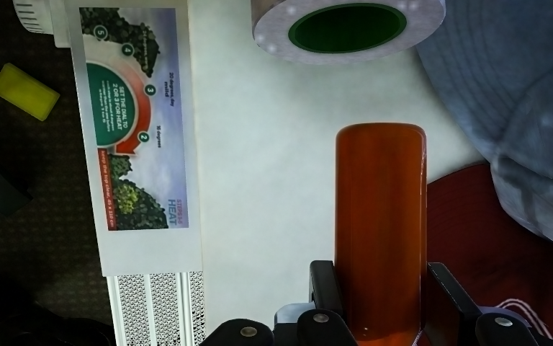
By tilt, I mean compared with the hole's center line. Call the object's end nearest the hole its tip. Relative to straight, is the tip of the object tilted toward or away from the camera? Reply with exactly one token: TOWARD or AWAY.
TOWARD

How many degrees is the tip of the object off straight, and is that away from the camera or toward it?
7°, toward the camera

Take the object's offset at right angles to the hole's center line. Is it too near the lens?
No

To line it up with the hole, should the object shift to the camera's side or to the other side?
the camera's side

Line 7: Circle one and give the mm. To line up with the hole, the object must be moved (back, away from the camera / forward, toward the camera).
Forward, toward the camera, 3.5 mm

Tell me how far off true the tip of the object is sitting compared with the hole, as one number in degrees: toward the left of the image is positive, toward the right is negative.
-5°

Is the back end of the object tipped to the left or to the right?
left

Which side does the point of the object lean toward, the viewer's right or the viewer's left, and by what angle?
The viewer's right, 5°

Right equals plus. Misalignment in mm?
8.6 mm
